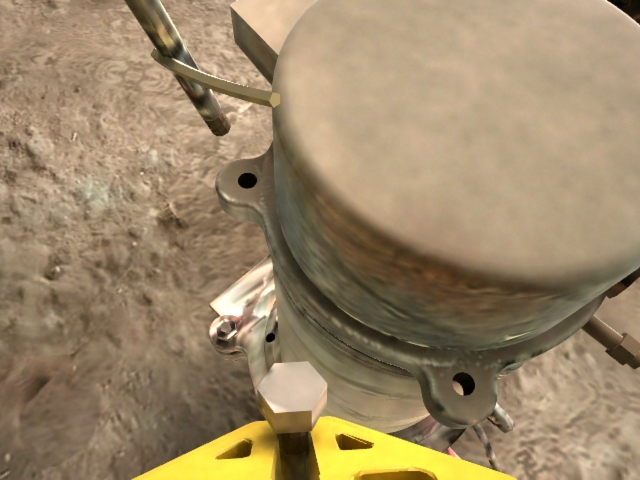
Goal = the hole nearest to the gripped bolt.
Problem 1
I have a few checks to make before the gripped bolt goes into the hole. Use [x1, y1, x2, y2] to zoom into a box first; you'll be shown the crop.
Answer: [90, 0, 350, 260]
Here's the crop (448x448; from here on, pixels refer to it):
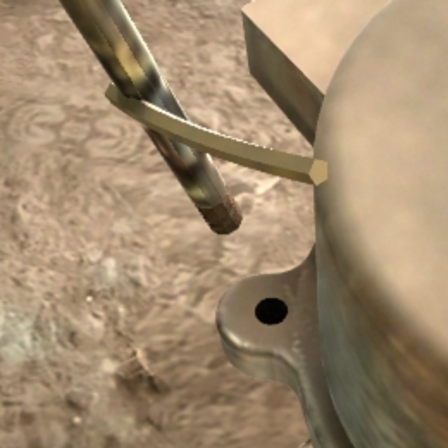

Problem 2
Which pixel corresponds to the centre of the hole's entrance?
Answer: [271, 311]

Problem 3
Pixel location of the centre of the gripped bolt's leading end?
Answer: [226, 221]

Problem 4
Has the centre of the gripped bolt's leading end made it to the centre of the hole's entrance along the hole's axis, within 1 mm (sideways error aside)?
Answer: no

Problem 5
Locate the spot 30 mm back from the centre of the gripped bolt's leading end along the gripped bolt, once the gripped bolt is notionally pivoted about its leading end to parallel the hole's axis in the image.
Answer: [192, 54]

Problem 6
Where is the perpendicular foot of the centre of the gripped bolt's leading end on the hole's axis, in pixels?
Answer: [255, 209]

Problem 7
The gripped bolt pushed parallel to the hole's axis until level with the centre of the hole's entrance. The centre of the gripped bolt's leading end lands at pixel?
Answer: [247, 321]

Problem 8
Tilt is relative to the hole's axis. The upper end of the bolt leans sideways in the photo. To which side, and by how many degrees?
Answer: Left, 12°

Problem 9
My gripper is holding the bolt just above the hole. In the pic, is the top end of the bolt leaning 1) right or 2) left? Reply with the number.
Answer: 2

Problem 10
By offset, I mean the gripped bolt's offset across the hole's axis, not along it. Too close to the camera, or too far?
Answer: Too close.

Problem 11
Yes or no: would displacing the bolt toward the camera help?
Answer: No

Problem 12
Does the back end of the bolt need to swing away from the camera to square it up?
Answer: Yes

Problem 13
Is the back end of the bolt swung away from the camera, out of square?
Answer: No
